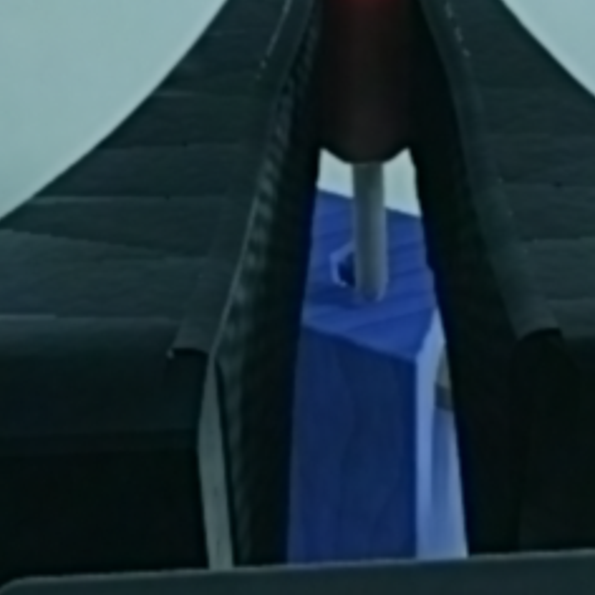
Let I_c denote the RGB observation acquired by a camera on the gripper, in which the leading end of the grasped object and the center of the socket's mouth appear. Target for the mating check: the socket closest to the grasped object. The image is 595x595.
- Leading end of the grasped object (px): (371,297)
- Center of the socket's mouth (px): (359,263)
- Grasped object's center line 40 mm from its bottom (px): (362,13)
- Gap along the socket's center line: 0.0012 m
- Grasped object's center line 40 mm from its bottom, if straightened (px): (366,15)
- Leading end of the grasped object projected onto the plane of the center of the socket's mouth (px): (372,305)

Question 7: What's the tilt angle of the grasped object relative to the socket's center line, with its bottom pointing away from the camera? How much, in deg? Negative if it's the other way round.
-1

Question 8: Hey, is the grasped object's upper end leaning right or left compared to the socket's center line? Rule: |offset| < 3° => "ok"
ok

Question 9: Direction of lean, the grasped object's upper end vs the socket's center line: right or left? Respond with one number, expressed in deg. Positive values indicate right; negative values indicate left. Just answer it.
-1

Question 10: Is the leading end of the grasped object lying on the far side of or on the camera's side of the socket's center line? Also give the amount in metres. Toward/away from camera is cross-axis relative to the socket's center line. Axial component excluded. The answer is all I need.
Camera's side, 0.0065 m
